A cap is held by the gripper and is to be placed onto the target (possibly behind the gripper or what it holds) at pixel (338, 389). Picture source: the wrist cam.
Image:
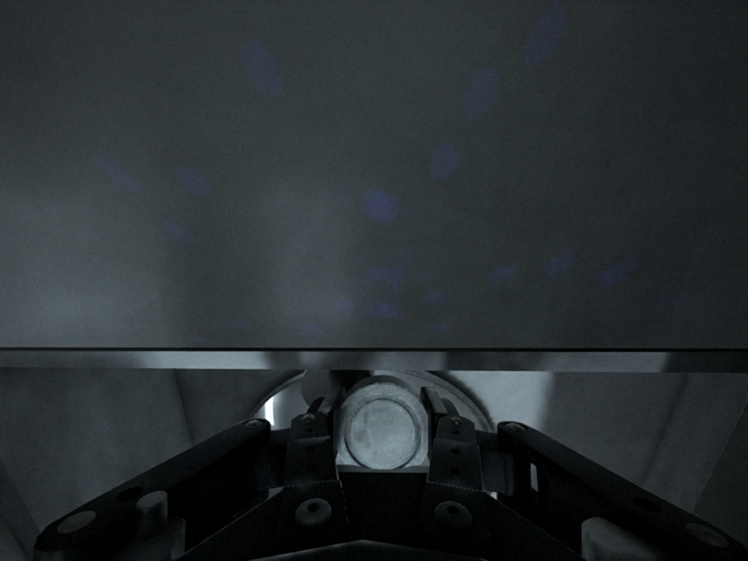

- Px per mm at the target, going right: 1.9
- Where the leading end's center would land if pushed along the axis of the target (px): (381, 382)
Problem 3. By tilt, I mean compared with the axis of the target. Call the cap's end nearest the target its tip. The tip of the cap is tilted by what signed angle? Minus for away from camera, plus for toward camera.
-22°
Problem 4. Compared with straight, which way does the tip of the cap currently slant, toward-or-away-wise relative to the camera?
Away from the camera
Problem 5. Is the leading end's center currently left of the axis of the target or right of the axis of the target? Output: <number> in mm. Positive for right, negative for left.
23
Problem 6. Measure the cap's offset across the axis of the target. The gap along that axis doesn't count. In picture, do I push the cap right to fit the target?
No
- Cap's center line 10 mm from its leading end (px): (382, 429)
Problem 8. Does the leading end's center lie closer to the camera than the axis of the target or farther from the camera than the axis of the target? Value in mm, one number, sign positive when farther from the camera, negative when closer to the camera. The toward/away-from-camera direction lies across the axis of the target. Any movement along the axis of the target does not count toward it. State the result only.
-6
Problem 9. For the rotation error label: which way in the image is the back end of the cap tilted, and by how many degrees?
Left, 2°
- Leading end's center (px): (382, 419)
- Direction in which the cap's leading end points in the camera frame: [0.01, 0.04, 1.00]
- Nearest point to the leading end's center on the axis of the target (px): (331, 427)
